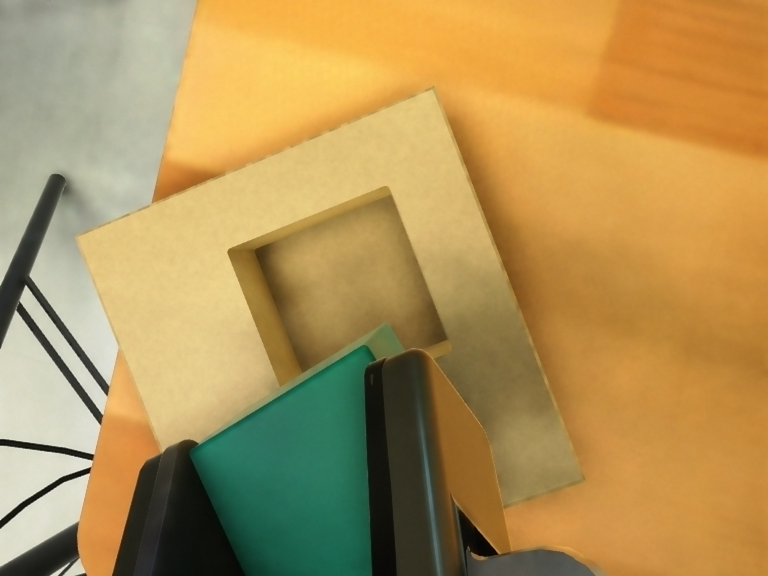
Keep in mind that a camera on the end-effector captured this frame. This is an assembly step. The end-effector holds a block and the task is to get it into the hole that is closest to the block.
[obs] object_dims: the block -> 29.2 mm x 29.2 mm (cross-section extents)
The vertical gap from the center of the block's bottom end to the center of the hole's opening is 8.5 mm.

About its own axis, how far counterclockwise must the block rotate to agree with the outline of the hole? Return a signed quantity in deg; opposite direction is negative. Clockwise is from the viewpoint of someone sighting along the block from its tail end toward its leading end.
-10.7
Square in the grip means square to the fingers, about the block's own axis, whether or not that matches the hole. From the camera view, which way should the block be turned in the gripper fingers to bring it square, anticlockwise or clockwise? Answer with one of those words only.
clockwise
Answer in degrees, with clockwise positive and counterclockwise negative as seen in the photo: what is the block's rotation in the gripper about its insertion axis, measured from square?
-7.3°
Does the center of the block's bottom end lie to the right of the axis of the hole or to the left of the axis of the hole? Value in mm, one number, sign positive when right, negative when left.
+5.0
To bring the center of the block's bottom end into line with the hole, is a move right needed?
No
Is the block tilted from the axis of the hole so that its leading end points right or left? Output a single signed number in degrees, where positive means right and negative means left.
+0.4
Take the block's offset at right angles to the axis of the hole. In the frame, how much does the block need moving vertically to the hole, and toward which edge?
22.9 mm, toward the top edge
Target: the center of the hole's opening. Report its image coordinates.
x=338, y=300
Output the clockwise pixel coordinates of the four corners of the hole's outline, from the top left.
x=225, y=249, x=388, y=184, x=452, y=351, x=289, y=411
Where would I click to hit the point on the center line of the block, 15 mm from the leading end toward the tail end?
x=345, y=467
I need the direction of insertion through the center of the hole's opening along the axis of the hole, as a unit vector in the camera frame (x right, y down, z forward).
[0.09, -0.06, 0.99]
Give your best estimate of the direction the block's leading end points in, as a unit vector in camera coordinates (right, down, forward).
[0.10, -0.04, 0.99]
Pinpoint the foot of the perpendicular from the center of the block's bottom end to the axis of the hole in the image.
x=329, y=304
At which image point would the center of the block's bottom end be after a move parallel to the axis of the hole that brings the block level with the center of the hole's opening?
x=365, y=426
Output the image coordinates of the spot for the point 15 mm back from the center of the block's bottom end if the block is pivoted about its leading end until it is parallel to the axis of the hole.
x=346, y=469
